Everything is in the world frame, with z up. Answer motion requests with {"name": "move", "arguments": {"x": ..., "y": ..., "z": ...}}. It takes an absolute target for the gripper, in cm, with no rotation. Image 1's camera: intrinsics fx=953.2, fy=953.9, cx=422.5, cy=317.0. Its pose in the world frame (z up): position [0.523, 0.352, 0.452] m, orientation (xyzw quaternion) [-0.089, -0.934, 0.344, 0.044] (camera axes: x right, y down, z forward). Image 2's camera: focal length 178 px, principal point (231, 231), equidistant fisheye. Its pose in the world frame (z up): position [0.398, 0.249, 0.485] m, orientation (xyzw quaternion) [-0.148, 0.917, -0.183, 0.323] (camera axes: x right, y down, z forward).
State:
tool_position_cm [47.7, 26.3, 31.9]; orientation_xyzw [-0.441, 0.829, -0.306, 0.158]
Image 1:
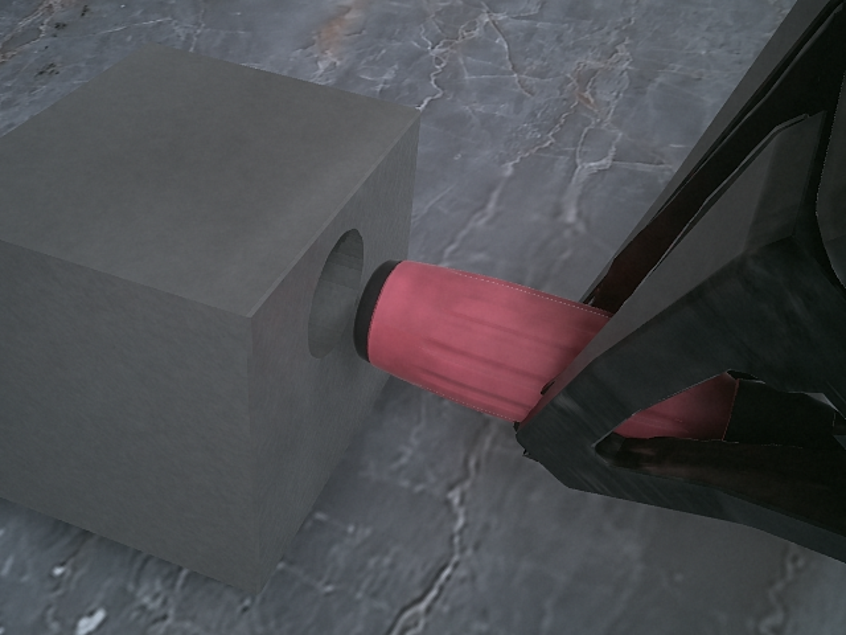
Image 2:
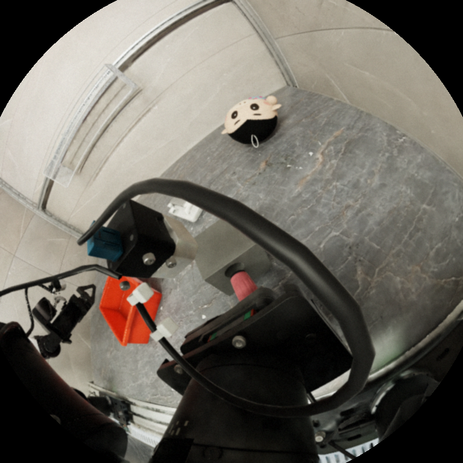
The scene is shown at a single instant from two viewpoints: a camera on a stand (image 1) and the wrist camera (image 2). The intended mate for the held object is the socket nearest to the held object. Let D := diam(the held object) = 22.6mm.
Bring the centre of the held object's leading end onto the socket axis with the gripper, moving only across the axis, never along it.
{"name": "move", "arguments": {"x": 47.7, "y": 26.3, "z": 31.9}}
